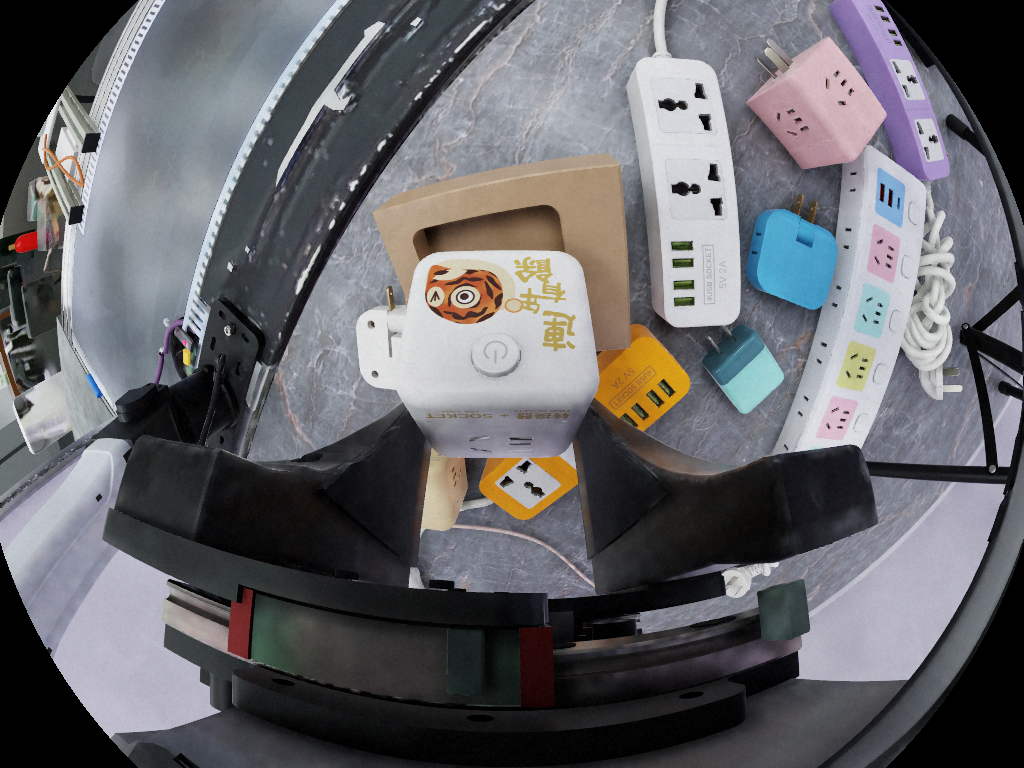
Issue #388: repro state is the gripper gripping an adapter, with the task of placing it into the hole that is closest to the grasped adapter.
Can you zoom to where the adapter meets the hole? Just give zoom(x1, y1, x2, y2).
zoom(350, 150, 730, 530)
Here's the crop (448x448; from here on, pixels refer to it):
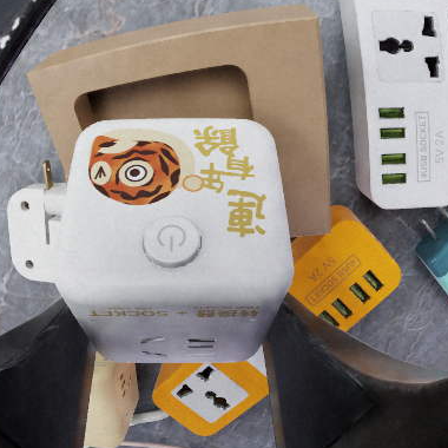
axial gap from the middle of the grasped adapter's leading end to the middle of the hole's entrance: 15.0 mm
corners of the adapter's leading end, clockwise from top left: x=92, y=117, x=258, y=116, x=240, y=219, x=116, y=220
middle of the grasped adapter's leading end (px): x=176, y=174
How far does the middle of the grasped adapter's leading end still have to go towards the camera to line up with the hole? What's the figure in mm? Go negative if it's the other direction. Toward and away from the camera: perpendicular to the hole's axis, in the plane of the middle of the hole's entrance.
-1.6
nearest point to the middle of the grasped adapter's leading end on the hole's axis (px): x=168, y=176
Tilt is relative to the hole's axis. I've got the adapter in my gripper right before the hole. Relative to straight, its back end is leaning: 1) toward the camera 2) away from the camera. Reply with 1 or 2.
2
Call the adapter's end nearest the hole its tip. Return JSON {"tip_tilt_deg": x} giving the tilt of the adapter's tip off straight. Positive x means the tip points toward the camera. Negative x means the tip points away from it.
{"tip_tilt_deg": 18}
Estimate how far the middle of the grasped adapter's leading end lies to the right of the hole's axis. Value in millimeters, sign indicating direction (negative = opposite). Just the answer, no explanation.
+2.6
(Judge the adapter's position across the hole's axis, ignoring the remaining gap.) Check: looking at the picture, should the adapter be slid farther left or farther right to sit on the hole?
Farther left
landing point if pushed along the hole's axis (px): x=181, y=154
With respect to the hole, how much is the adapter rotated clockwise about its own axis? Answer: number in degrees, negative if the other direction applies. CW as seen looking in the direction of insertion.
+13
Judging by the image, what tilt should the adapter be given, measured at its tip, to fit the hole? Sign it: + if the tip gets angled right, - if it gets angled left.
9°
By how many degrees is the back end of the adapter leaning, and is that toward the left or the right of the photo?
9°, toward the right.
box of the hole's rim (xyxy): [69, 62, 267, 232]
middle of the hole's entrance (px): x=173, y=156
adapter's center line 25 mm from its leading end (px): x=175, y=237
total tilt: 20°
